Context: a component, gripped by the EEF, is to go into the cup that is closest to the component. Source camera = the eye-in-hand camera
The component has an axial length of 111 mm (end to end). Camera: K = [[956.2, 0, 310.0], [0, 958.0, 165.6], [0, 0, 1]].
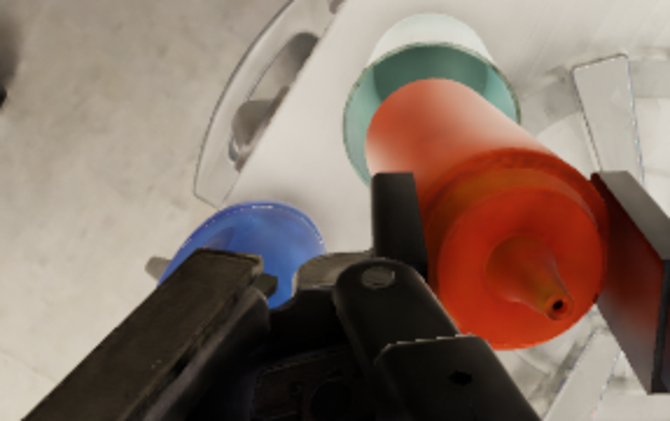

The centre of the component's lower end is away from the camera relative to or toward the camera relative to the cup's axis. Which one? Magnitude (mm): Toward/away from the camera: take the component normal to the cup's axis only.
Away, 0.6 mm
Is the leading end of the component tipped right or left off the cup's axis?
Left
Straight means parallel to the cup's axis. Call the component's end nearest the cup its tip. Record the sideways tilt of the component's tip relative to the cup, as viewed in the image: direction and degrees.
Left, 8.5°
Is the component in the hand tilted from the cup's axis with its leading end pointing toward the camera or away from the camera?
Away
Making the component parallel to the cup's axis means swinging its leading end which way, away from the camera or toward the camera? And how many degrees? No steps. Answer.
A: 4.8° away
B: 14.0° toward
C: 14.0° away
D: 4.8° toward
D
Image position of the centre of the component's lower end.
[432, 145]
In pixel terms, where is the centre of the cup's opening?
[431, 129]
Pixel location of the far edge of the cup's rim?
[433, 209]
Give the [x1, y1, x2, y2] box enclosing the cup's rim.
[346, 46, 517, 208]
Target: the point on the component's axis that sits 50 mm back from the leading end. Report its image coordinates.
[470, 198]
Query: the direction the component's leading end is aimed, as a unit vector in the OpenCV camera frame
[-0.03, -0.23, 0.97]
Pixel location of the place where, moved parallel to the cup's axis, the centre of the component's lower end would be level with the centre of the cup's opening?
[432, 131]
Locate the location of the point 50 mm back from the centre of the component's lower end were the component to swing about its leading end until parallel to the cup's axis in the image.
[434, 219]
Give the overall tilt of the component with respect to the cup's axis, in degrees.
9.7°
